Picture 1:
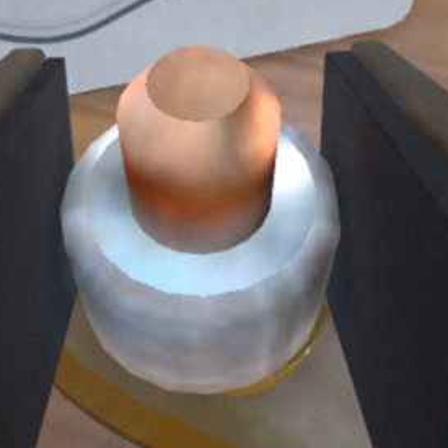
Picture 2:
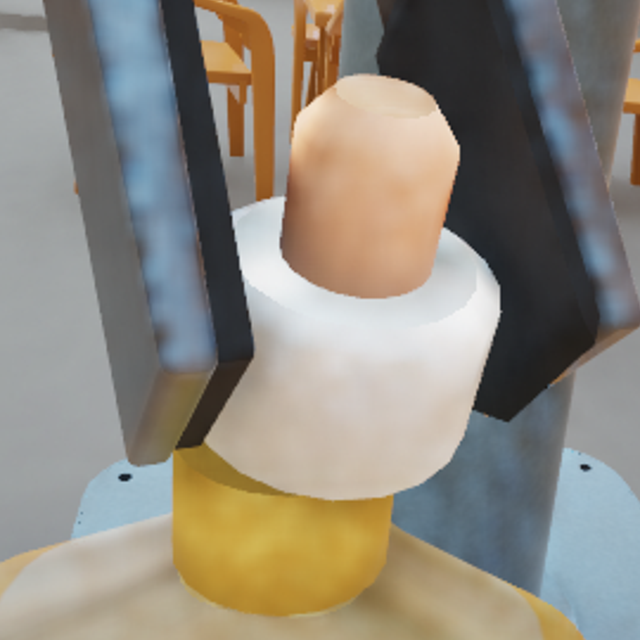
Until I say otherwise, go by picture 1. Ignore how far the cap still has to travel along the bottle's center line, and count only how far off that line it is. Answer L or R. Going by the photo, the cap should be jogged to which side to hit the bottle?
R
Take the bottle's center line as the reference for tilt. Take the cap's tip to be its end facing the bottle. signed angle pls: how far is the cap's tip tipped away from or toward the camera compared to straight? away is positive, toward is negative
-13°
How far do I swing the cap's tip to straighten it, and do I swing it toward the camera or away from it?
13°, away from the camera
